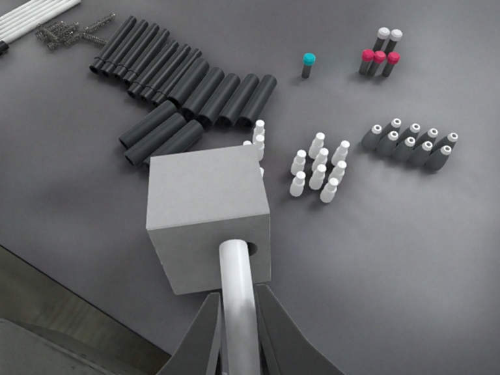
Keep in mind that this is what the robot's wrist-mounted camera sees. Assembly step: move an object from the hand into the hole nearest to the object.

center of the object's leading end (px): (233, 245)
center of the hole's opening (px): (243, 250)
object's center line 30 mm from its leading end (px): (242, 339)
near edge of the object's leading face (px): (231, 239)
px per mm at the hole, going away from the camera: 1.5
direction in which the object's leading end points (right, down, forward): [-0.12, -0.83, 0.54]
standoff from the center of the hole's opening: 3 mm
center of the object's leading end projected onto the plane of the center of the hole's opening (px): (232, 238)
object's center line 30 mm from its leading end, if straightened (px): (244, 333)
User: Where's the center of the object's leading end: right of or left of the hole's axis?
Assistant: left
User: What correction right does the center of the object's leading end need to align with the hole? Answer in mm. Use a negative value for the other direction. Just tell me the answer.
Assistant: 4
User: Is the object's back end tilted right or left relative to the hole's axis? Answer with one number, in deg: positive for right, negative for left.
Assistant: -1
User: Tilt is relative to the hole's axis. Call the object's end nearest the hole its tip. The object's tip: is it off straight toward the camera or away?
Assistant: Toward, by 10°.
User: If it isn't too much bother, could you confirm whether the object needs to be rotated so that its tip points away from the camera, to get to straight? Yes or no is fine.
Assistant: Yes
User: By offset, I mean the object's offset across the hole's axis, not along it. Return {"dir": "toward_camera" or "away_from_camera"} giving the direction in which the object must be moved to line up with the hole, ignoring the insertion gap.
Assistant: {"dir": "away_from_camera"}
